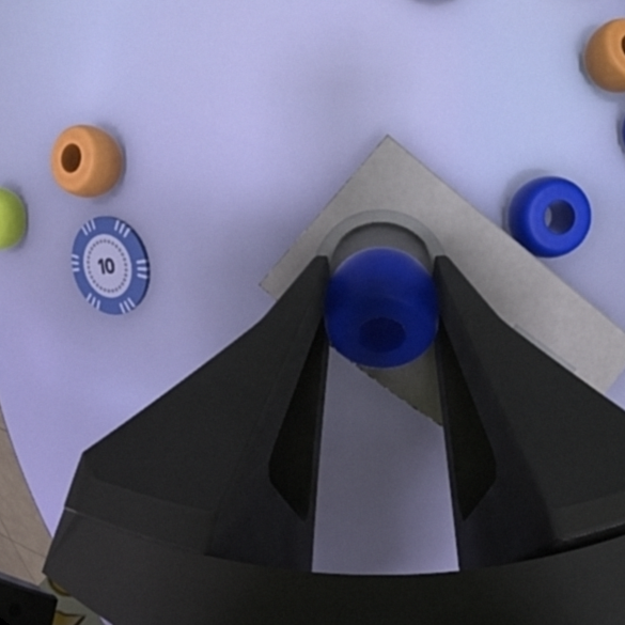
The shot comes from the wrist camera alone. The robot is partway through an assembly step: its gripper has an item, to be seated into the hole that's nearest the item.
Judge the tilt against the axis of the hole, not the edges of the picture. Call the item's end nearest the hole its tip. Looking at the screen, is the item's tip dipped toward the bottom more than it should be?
No
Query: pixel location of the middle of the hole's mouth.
[380, 277]
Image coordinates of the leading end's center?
[381, 283]
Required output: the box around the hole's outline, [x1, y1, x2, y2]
[324, 221, 437, 331]
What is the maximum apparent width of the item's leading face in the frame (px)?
92 px
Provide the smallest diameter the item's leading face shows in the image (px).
74 px
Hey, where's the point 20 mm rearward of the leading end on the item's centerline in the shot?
[381, 332]
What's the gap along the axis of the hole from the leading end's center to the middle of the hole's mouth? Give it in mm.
Can't tell exactly when looking along the axis: about 9 to 23 mm. A side view would settle it.
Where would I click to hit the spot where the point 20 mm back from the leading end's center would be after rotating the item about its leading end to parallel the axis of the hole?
[381, 299]
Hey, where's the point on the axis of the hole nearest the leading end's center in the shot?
[380, 284]
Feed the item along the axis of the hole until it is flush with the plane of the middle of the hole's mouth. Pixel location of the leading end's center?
[381, 276]
